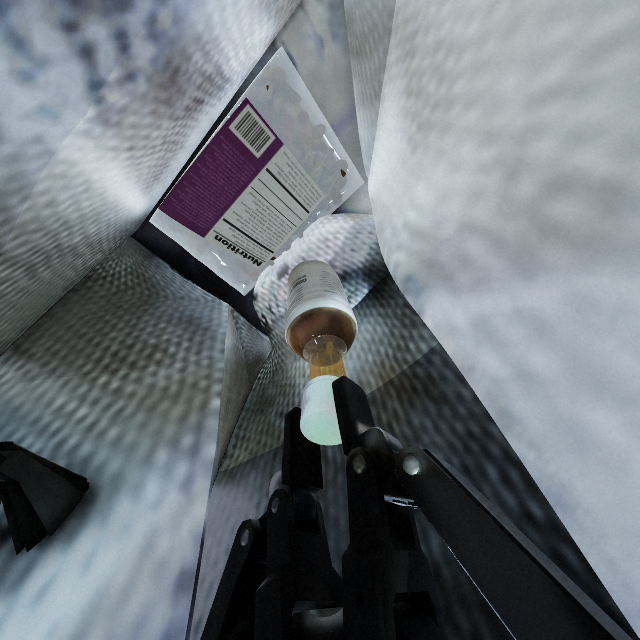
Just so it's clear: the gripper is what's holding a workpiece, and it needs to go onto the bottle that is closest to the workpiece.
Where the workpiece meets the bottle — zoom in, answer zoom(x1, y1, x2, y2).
zoom(260, 360, 390, 490)
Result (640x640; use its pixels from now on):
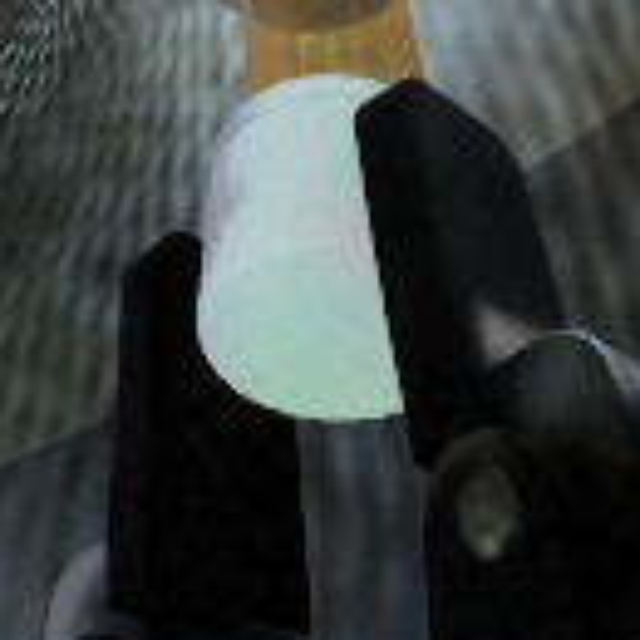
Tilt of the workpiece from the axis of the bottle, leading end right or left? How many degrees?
right, 4 deg
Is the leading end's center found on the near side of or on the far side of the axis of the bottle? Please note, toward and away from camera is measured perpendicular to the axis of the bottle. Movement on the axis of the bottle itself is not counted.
near side
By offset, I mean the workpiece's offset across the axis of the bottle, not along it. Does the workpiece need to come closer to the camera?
No.
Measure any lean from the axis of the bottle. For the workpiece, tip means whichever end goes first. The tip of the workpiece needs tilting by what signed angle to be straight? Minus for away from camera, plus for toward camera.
+6°
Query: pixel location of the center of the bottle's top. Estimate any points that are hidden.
(344, 125)
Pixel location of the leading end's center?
(331, 164)
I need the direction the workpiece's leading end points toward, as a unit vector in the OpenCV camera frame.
[0.00, -0.50, 0.87]
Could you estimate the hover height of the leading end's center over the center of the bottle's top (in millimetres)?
8.4 mm
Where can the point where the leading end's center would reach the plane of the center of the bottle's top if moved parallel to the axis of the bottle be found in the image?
(324, 109)
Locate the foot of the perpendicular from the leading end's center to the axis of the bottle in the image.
(352, 179)
